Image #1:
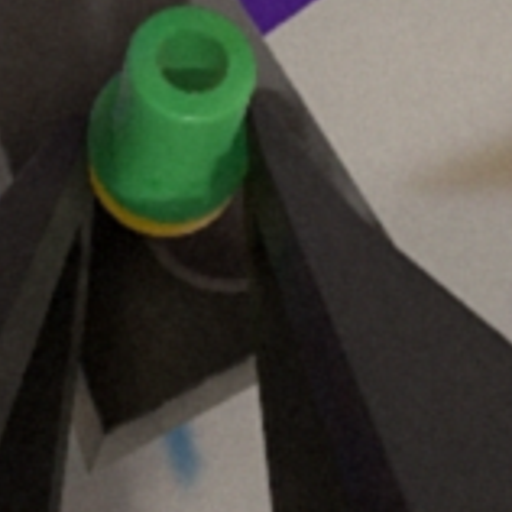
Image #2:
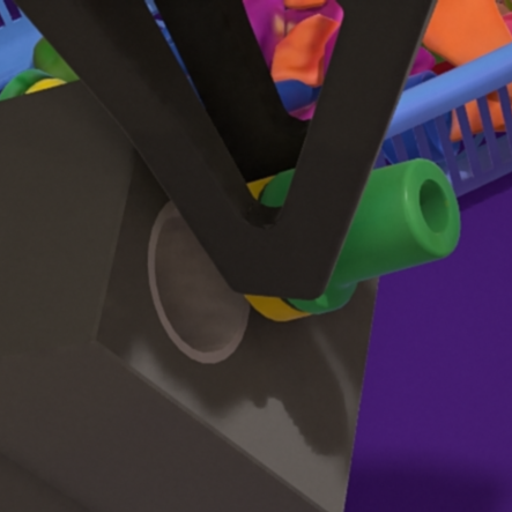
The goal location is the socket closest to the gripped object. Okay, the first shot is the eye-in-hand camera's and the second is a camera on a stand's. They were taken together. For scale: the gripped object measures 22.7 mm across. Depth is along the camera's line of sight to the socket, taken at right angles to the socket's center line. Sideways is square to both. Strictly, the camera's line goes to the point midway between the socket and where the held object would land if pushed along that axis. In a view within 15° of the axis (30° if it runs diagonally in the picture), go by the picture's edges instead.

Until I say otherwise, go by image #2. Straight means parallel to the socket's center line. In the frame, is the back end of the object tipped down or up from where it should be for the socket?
up
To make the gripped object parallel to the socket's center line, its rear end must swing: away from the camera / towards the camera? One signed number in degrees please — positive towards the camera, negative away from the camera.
-1
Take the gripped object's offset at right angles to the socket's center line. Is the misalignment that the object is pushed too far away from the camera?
Yes
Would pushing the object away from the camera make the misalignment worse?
Yes
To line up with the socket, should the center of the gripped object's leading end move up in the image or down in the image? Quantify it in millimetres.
2.1 mm down
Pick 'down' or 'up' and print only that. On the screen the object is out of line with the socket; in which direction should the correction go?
down
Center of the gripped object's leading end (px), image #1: (163, 157)
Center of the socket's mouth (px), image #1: (220, 198)
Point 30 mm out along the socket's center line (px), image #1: (262, 104)
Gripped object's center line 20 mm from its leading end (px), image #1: (180, 100)
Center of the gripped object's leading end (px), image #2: (267, 252)
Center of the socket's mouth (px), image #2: (200, 278)
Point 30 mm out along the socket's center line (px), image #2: (364, 248)
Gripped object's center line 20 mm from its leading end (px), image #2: (372, 223)
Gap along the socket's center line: 6.7 mm
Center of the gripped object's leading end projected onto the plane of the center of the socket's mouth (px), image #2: (232, 258)
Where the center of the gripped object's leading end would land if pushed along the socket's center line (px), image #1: (158, 176)
